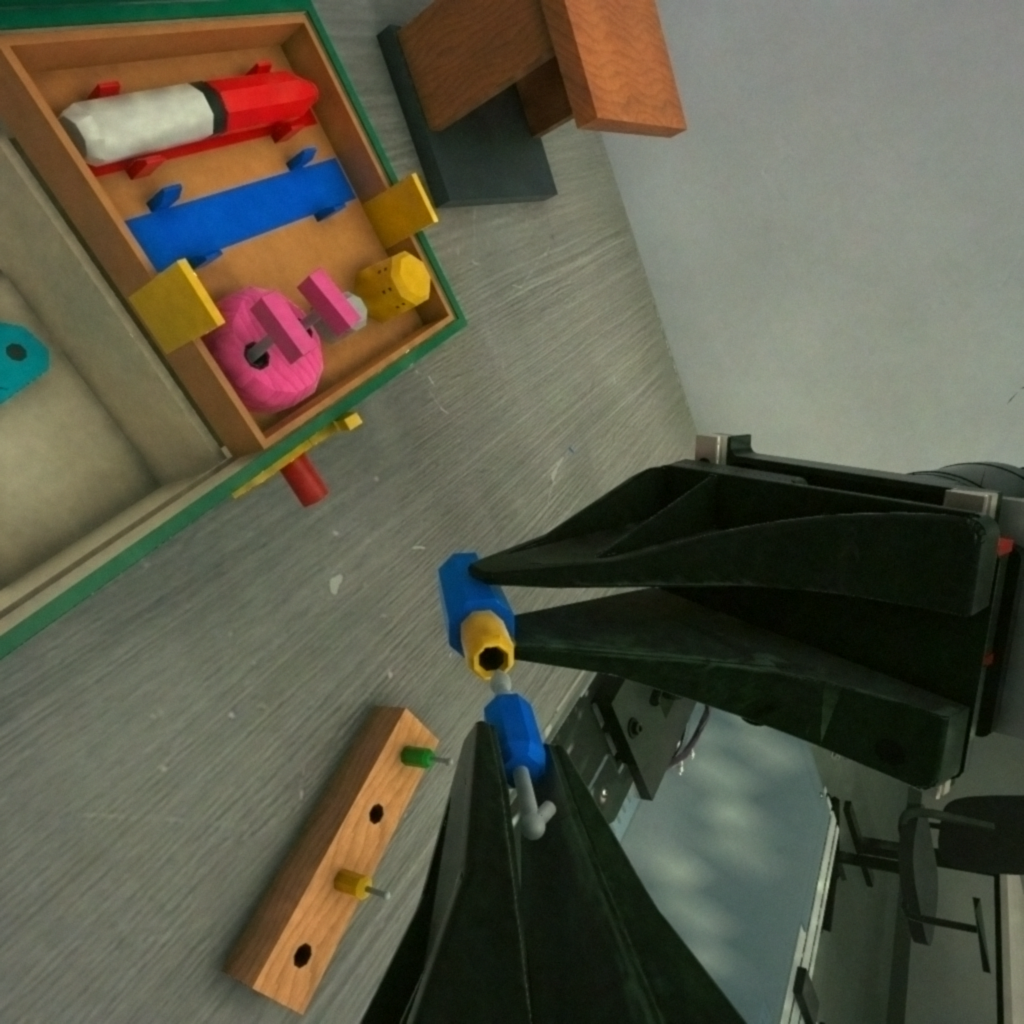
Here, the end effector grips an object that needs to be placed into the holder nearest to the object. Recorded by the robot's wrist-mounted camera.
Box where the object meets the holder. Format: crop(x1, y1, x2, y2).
crop(370, 540, 580, 750)
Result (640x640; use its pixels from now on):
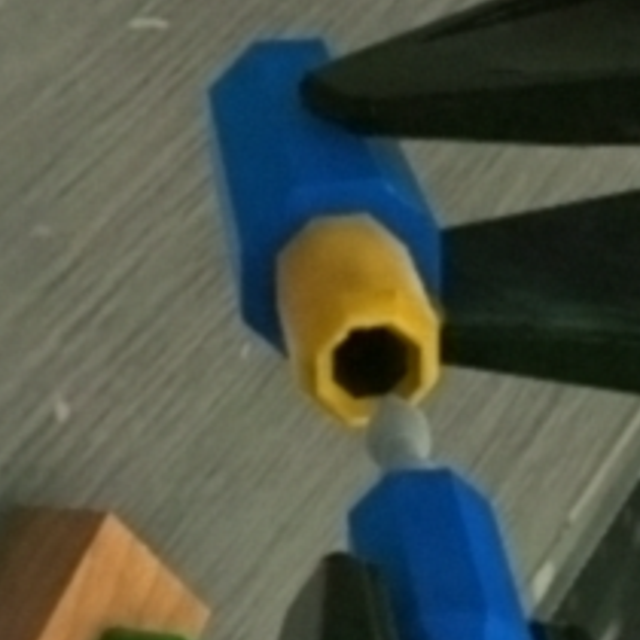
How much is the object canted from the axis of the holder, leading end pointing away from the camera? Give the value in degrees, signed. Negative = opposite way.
1
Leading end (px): (389, 404)
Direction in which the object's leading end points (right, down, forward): [-0.13, -0.24, 0.96]
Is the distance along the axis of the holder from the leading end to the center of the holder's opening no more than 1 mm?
No
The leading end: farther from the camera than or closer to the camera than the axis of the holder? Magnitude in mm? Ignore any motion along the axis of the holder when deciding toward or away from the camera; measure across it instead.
Closer, 3.0 mm
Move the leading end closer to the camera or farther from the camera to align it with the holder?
Farther
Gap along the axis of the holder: 11.4 mm
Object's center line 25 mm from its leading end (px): (435, 603)
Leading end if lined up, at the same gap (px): (391, 443)
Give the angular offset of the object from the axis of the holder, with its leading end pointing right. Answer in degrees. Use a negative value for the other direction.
1
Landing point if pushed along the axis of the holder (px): (370, 332)
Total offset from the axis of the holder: 3.1 mm
